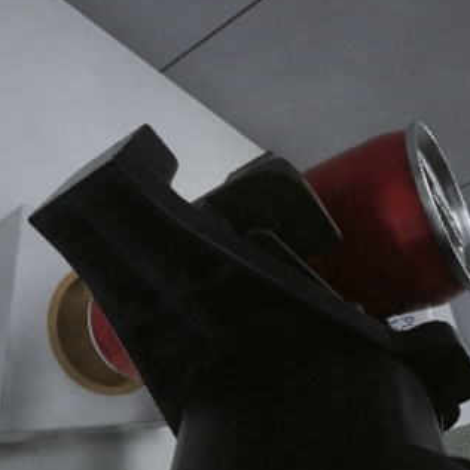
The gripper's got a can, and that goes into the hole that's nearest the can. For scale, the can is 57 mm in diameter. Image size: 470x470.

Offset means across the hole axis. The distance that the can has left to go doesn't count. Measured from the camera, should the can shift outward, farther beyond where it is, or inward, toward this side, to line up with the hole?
Outward
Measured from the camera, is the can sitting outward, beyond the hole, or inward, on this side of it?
Inward
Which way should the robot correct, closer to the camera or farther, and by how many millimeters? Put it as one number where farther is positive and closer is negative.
+6 mm
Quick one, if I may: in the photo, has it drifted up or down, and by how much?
Down, 2 mm
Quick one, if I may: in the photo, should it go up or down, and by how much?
Up, 2 mm
